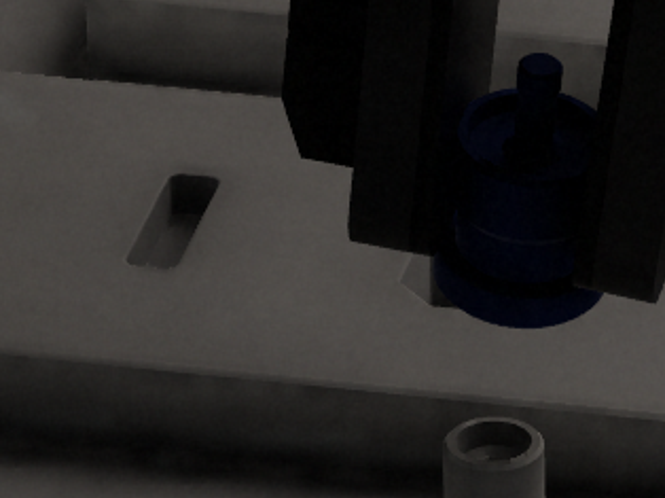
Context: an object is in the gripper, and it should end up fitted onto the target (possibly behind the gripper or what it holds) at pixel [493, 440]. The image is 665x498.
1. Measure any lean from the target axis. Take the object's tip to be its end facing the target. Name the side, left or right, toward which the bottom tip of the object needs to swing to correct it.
right
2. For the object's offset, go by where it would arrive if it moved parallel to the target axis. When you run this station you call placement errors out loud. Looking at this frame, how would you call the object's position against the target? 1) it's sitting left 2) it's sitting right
2
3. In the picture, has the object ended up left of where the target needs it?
No
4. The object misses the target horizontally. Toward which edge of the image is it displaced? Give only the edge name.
right
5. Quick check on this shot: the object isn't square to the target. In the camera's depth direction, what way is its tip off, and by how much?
Away from the camera, 9°
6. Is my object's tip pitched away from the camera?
Yes.
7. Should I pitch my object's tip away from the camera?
No.
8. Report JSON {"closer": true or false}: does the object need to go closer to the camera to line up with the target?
{"closer": true}
